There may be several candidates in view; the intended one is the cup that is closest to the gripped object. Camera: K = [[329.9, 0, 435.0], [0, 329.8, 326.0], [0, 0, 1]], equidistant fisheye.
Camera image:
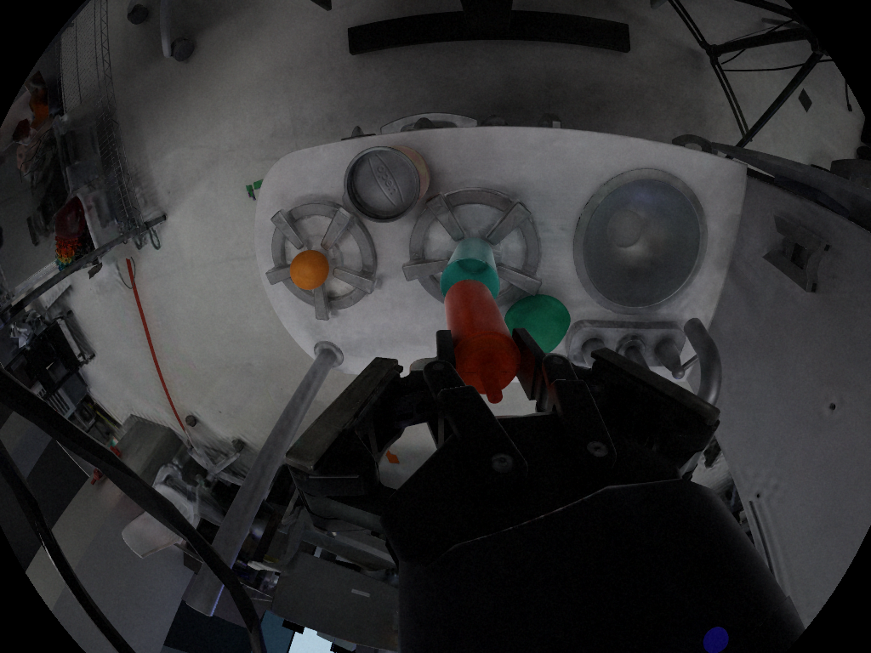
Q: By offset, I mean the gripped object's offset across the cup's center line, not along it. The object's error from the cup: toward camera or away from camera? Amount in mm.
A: Toward camera, 2 mm.
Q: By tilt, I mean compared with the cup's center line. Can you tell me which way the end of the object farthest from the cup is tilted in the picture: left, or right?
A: Right
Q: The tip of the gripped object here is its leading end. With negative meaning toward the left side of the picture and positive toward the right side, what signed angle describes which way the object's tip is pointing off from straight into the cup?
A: -8°
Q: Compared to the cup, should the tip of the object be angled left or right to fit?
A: Right.
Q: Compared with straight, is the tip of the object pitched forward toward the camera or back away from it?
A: The tip is pitched back away from the camera.
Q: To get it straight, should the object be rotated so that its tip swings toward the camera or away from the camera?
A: Toward the camera
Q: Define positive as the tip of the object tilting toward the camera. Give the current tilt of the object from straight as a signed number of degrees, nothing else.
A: -10
